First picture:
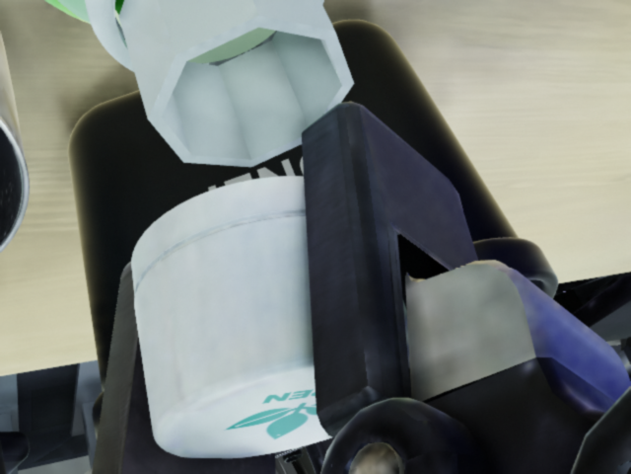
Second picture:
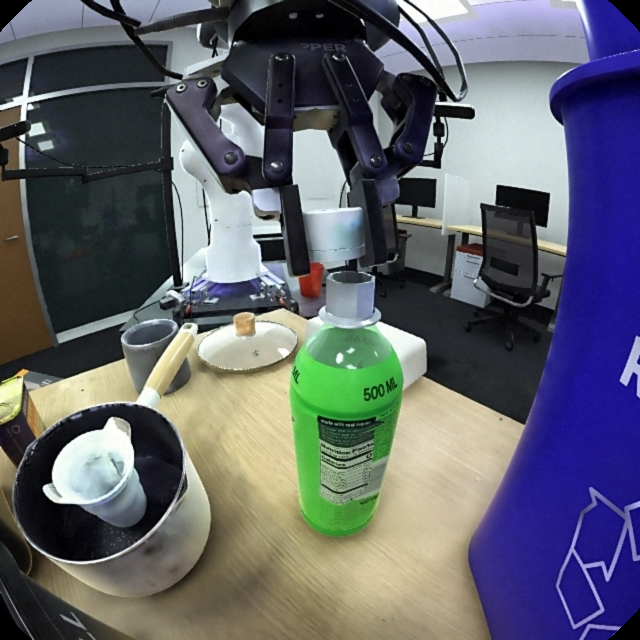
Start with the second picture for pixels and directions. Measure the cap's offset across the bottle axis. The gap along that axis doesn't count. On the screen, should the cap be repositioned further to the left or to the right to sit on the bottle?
It should be repositioned further to the right.

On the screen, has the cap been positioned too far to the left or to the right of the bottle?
It has been positioned too far to the left.

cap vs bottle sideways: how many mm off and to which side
8.9 mm, left

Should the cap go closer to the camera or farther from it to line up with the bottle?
Farther

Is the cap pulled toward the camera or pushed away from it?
pulled

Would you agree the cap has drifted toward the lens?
Yes

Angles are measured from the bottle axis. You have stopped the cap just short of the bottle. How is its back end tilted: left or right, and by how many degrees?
Left, 5°

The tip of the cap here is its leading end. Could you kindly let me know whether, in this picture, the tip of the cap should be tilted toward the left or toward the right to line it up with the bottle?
The tip should be tilted toward the left.
